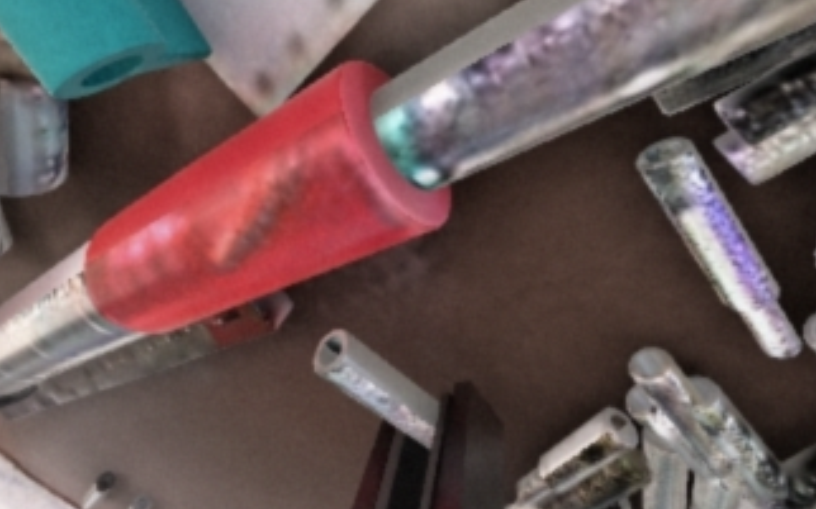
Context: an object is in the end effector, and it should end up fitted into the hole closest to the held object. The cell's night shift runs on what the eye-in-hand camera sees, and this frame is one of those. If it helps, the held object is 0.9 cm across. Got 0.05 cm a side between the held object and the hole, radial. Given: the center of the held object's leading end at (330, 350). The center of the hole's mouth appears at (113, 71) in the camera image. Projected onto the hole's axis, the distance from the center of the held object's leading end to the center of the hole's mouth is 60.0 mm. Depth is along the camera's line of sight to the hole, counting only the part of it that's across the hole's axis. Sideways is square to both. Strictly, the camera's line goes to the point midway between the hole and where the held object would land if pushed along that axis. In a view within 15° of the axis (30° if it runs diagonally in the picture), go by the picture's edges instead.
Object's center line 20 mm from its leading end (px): (393, 395)
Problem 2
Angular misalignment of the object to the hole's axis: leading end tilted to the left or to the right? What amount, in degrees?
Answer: Left, 14°
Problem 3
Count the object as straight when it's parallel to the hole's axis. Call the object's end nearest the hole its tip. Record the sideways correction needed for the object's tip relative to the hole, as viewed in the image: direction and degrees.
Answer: Right, 14°
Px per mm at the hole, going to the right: 7.0
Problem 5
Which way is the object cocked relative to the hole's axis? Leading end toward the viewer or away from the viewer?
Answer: Toward
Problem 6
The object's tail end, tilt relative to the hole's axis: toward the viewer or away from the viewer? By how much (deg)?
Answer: Away, 10°
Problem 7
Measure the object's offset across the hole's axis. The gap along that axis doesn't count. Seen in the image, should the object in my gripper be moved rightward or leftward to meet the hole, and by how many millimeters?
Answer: Leftward, 2 mm
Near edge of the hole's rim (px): (108, 64)
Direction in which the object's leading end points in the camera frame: [-0.59, -0.67, -0.46]
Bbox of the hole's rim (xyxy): [80, 54, 144, 87]
